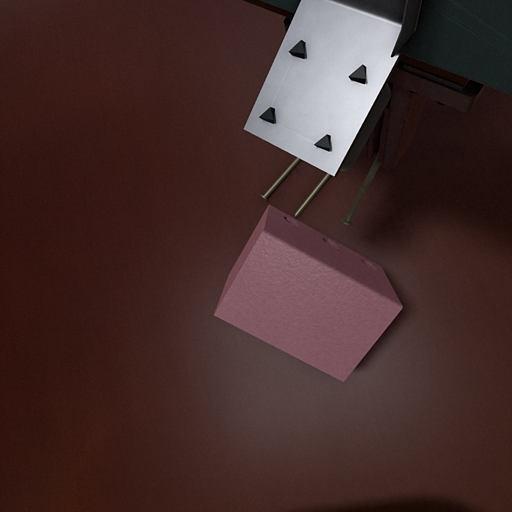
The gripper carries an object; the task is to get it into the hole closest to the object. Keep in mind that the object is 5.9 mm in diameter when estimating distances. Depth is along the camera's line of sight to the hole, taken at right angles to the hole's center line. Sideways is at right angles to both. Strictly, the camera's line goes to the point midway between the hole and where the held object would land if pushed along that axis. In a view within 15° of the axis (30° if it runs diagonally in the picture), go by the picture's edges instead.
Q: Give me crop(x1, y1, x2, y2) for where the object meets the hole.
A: crop(300, 180, 400, 280)
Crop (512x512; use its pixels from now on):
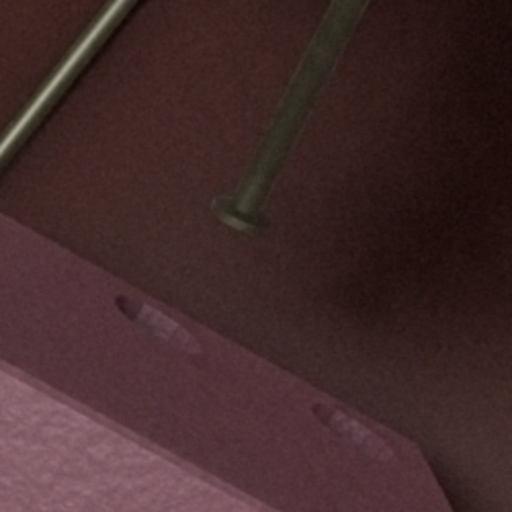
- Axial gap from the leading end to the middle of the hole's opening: 12.3 mm
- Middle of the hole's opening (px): (157, 324)
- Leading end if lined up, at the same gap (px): (227, 220)
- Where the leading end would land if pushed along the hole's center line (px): (170, 321)
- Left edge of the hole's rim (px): (113, 296)

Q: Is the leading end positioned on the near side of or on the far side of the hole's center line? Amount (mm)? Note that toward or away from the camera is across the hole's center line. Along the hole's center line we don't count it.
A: 3.9 mm to the far side

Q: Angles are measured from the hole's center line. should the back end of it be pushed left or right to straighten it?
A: right

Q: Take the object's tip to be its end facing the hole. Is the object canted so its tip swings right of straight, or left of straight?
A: Right
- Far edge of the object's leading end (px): (243, 210)
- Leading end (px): (238, 219)

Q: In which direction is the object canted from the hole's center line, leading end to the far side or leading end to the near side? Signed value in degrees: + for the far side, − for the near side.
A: +9
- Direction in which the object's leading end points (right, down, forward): [-0.33, 0.82, 0.47]
